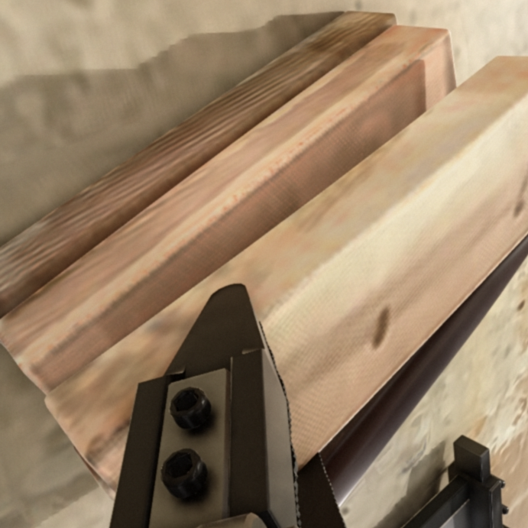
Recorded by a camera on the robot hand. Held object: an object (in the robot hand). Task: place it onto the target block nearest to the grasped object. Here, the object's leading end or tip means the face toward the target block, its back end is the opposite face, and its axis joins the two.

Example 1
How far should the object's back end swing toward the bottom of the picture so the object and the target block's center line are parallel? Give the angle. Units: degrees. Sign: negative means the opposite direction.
+3
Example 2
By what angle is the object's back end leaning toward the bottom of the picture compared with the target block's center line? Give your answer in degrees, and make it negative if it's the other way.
-3
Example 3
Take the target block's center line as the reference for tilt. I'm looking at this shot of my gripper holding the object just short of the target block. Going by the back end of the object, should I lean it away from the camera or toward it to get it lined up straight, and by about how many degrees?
Away from the camera, 3°
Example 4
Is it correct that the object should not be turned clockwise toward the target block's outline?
Yes
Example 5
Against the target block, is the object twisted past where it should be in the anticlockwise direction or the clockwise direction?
clockwise
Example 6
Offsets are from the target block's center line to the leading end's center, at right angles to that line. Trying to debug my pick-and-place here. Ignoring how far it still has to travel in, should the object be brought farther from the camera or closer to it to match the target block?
Closer
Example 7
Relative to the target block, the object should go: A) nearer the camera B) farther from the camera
A
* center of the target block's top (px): [303, 229]
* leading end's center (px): [343, 251]
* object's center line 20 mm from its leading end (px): [401, 273]
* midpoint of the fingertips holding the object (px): [262, 356]
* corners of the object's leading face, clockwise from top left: [39, 396], [496, 51], [508, 174], [142, 518]
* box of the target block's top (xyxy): [17, 26, 466, 473]
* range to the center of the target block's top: 16.3 cm
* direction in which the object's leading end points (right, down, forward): [-0.65, -0.26, 0.71]
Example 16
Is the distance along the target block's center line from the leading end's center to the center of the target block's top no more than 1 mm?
no
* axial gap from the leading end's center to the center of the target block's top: 15.3 mm
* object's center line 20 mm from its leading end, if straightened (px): [401, 278]
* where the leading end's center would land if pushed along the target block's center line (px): [306, 234]
